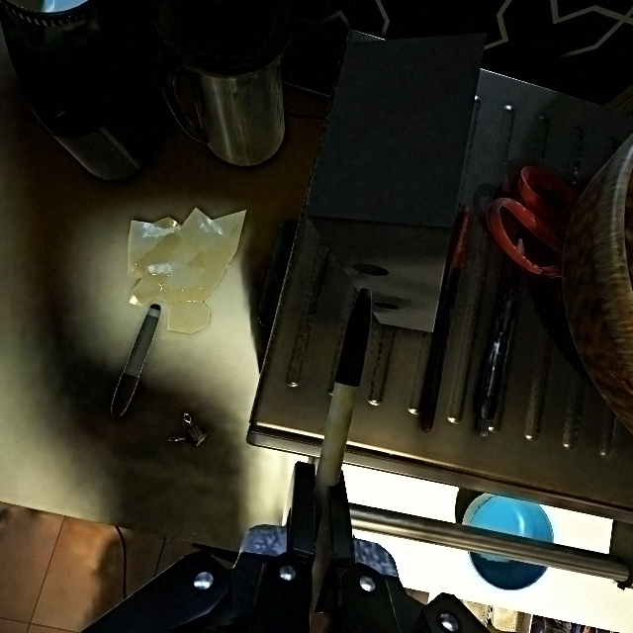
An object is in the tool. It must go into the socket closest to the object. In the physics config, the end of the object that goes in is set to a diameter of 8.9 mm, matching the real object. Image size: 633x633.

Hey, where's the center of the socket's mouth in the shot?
(370, 269)

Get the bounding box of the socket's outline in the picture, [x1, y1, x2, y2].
[351, 263, 388, 275]

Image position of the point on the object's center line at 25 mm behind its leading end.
(352, 358)

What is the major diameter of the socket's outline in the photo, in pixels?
37

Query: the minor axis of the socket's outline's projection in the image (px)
10

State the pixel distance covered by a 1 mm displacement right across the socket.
2.9

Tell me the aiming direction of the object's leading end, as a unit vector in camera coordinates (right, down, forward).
[0.21, -0.97, 0.10]

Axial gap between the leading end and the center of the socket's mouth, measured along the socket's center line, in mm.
7 mm

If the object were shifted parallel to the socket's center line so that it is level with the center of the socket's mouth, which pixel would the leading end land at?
(370, 271)
